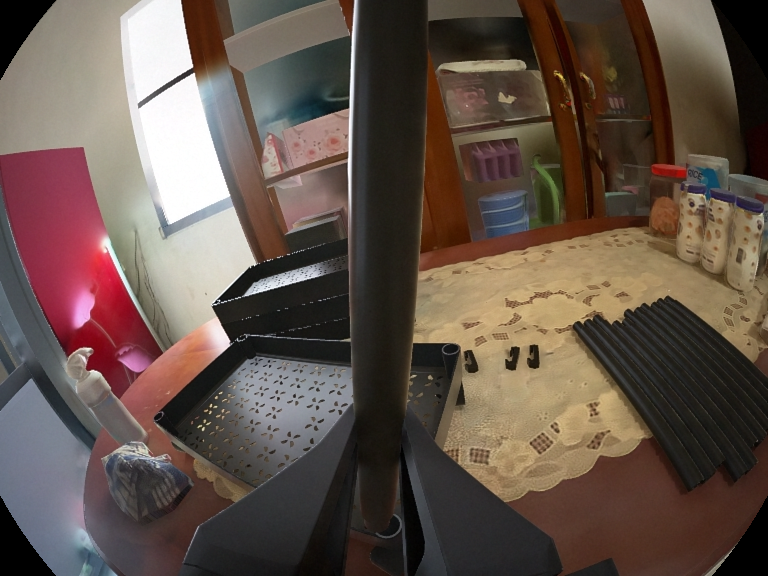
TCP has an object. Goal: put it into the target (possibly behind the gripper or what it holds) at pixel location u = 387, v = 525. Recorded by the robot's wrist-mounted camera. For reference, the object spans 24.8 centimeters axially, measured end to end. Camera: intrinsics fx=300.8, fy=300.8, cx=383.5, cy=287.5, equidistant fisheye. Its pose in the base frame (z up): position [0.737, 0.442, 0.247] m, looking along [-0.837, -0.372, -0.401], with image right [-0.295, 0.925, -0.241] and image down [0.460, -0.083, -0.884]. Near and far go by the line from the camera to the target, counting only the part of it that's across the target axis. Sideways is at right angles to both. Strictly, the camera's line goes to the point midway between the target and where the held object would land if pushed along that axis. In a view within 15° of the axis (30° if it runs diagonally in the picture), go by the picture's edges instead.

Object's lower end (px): (377, 522)
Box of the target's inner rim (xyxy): [375, 515, 399, 535]
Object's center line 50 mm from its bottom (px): (378, 480)
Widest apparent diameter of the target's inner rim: 24 px
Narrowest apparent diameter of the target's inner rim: 20 px
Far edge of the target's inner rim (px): (381, 517)
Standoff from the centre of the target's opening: 11.2 mm
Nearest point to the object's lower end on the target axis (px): (382, 518)
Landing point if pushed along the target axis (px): (382, 528)
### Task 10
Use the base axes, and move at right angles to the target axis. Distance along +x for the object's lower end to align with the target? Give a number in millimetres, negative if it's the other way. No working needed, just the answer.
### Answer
-2.8
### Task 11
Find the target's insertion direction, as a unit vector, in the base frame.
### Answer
[0.00, 0.00, -1.00]
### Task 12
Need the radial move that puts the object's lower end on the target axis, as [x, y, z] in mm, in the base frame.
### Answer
[-2.8, 2.4, 0.0]
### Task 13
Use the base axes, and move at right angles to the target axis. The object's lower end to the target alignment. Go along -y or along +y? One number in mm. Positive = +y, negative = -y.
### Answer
2.4
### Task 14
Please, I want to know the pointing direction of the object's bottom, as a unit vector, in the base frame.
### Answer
[0.10, -0.25, -0.96]
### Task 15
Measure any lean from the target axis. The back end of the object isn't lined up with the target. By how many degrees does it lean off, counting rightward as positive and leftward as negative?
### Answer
+14°
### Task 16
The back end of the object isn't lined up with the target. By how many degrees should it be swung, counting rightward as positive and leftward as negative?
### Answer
-14°
